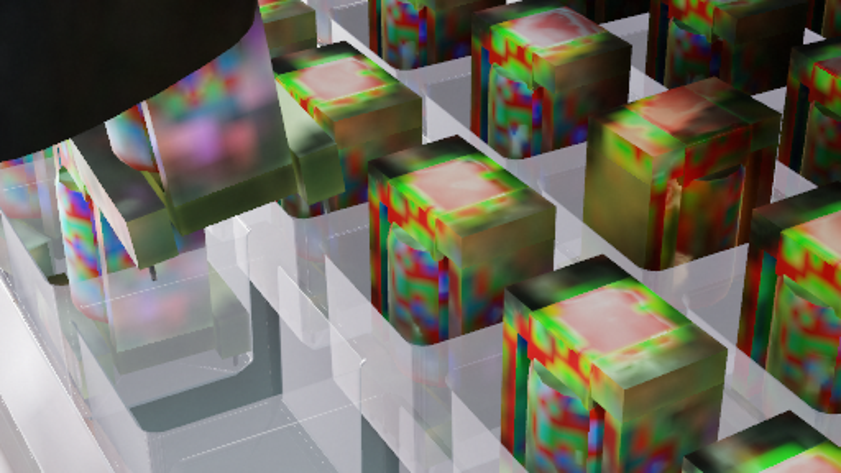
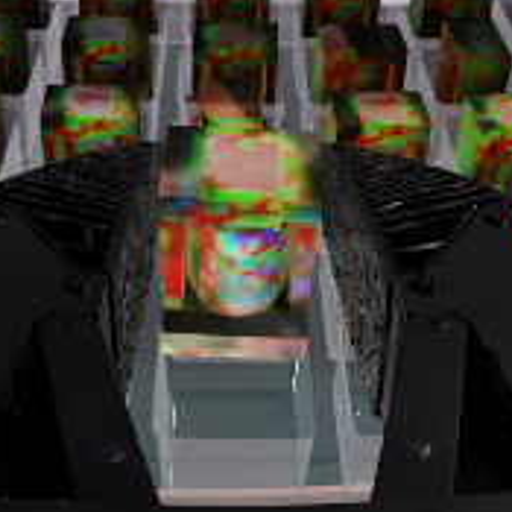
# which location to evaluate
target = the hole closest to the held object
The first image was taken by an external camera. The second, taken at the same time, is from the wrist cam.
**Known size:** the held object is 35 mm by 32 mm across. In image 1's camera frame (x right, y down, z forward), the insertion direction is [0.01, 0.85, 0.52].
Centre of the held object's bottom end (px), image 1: (215, 209)
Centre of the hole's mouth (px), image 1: (215, 336)
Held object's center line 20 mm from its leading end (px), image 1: (190, 106)
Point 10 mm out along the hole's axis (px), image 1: (211, 288)
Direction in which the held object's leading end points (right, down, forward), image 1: [0.13, 0.81, 0.57]
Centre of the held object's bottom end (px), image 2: (235, 307)
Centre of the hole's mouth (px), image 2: (234, 375)
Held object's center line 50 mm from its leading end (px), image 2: (241, 169)
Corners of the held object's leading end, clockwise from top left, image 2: (186, 255), (288, 259), (289, 362), (177, 357)
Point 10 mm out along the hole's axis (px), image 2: (235, 351)
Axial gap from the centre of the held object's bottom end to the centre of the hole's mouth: 25 mm
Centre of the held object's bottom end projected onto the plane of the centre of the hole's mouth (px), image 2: (233, 369)
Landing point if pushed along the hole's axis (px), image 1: (226, 332)
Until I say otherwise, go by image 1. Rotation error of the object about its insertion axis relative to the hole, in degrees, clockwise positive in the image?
+2
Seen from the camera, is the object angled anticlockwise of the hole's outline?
No
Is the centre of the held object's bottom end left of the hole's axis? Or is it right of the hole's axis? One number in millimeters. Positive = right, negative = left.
2
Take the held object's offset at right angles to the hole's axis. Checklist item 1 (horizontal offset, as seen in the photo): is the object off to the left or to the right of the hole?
Right
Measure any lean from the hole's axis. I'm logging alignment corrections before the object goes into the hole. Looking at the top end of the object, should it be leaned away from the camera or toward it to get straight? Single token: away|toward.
away
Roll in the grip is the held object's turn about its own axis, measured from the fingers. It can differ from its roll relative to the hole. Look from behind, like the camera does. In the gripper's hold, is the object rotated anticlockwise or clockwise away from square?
It's rotated clockwise by 2 degrees.
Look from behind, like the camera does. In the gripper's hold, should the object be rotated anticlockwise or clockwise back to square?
It should be rotated anticlockwise by 2 degrees.
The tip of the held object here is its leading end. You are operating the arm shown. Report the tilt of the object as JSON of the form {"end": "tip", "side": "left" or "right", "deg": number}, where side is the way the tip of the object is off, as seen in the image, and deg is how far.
{"end": "tip", "side": "right", "deg": 8}
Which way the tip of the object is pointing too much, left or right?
It points too much to the right.
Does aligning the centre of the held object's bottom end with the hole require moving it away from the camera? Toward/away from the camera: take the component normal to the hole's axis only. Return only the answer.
No
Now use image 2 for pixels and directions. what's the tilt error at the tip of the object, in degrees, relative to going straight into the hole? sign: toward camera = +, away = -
-8°
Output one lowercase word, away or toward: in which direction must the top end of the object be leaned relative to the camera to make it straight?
away
